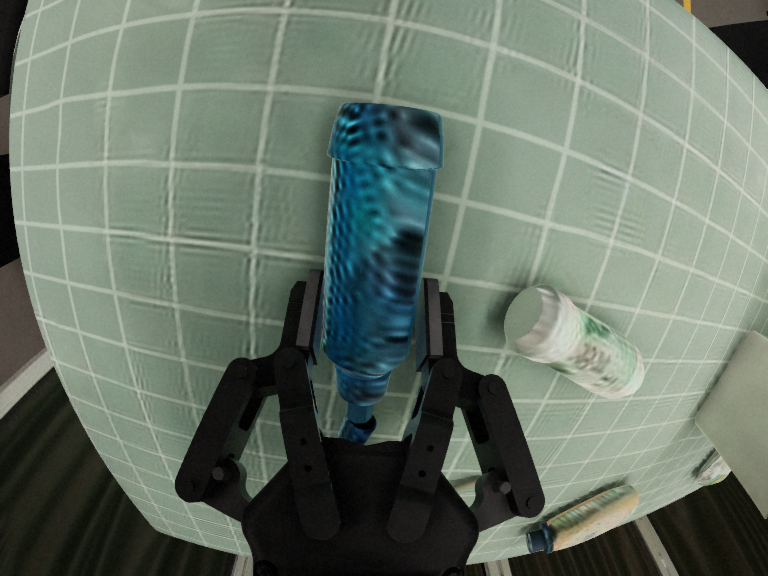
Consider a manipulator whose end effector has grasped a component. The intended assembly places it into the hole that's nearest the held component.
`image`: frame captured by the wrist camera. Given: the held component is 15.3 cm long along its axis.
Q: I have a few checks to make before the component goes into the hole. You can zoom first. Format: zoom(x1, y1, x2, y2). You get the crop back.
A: zoom(320, 340, 430, 450)
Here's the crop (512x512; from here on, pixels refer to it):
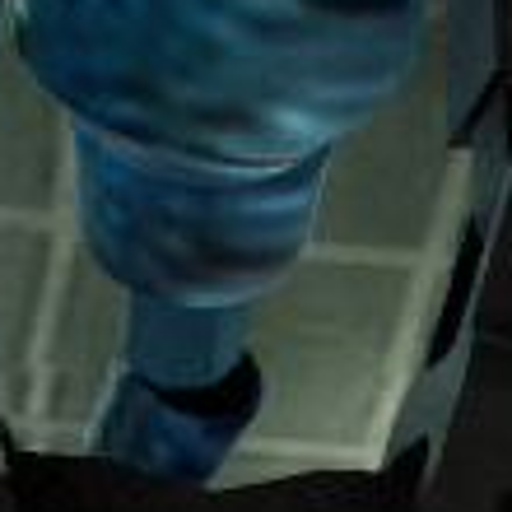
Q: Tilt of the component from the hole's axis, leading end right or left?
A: Right
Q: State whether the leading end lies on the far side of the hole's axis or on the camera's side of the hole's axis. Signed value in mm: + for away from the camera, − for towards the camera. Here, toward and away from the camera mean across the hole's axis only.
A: -1.1
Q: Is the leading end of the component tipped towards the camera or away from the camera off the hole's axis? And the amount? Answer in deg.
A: Away, 9°
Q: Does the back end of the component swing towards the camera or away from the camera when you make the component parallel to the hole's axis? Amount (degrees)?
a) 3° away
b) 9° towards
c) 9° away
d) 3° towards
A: c
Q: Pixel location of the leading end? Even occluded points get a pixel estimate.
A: (181, 344)
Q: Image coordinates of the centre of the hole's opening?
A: (195, 366)
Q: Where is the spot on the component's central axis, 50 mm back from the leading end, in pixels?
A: (212, 22)
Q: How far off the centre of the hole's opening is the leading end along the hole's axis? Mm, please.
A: 3.1 mm
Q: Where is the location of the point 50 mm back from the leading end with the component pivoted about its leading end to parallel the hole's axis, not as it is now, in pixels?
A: (341, 25)
